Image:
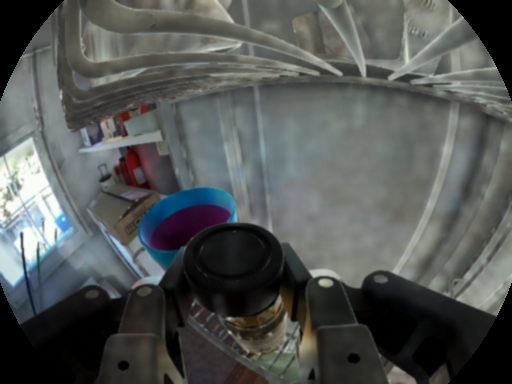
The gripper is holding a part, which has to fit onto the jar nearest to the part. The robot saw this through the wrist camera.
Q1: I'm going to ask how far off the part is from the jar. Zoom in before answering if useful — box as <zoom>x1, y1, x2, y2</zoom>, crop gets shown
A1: <zoom>160, 210, 300, 350</zoom>
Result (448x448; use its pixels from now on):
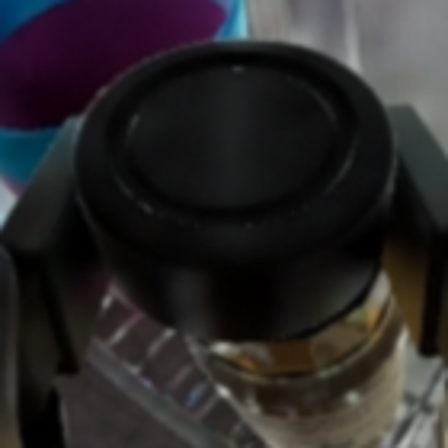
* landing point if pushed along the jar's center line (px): (250, 241)
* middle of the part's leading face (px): (242, 218)
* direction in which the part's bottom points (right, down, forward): [0.01, 0.90, 0.44]
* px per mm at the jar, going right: 6.2
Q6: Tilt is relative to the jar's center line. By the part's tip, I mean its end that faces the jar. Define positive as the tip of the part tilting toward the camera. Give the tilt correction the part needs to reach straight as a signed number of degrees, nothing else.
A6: -3
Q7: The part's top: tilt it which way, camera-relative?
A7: Toward the camera.
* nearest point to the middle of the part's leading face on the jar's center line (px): (263, 214)
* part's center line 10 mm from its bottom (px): (237, 176)
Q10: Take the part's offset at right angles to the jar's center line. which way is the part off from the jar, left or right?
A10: left
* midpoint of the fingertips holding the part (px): (240, 163)
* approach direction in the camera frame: [0.11, 0.85, 0.51]
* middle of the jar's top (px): (270, 237)
